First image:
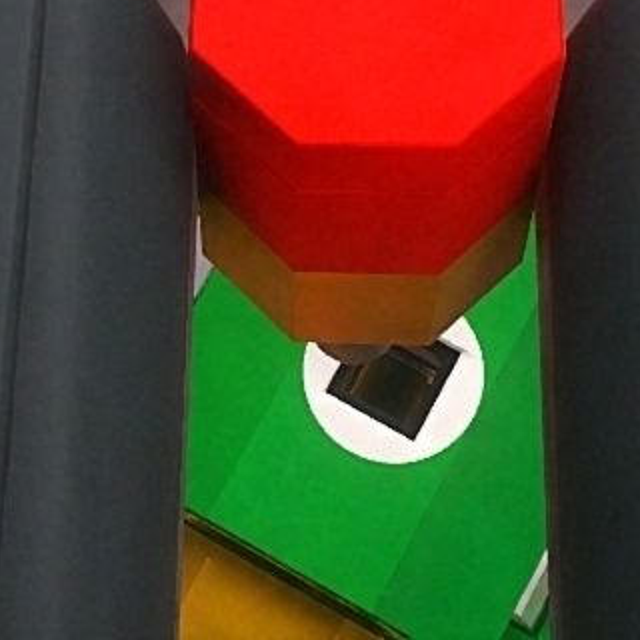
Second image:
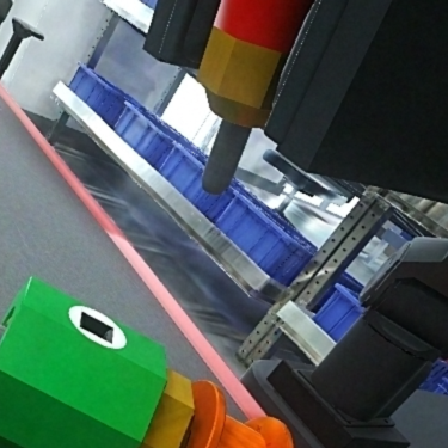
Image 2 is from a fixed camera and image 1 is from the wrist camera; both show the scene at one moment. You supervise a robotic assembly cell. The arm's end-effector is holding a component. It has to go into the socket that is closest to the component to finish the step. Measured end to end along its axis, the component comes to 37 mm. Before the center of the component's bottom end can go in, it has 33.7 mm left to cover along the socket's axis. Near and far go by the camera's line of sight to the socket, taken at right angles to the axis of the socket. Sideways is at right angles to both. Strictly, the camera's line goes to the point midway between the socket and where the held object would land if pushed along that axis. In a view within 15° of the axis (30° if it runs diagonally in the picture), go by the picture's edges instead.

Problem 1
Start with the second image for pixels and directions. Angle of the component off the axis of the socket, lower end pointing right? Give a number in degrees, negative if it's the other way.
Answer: 13
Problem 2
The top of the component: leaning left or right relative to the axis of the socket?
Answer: left
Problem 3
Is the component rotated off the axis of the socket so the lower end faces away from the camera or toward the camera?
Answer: away
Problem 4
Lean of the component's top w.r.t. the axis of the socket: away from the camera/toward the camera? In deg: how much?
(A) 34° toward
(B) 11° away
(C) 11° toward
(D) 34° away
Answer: C
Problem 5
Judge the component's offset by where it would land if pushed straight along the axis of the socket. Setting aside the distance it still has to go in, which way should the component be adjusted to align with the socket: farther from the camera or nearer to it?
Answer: Farther
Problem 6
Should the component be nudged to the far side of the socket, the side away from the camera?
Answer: Yes
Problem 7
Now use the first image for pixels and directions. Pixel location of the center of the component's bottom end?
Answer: (352, 337)
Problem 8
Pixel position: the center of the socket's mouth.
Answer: (393, 371)
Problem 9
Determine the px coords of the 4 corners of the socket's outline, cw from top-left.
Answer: (375, 309), (456, 354), (412, 435), (330, 389)
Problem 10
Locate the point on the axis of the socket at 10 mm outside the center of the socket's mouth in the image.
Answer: (398, 355)
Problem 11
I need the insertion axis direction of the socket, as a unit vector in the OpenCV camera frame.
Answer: [0.08, 0.24, 0.97]
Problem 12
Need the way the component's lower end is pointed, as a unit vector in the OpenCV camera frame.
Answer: [0.05, 0.52, 0.85]
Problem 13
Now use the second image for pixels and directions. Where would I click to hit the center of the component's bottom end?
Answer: (211, 191)
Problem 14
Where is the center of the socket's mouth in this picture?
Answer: (97, 326)
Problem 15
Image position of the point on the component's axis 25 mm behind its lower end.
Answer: (269, 37)
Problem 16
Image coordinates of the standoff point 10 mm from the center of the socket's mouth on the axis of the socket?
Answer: (123, 286)
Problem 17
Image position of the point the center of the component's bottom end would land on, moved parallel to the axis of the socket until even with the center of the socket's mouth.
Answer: (111, 339)
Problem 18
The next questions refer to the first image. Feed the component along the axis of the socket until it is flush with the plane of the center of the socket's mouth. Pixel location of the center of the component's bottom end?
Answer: (345, 395)
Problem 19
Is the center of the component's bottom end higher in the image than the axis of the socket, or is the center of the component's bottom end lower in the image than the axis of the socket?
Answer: lower
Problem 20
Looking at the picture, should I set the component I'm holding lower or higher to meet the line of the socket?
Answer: higher
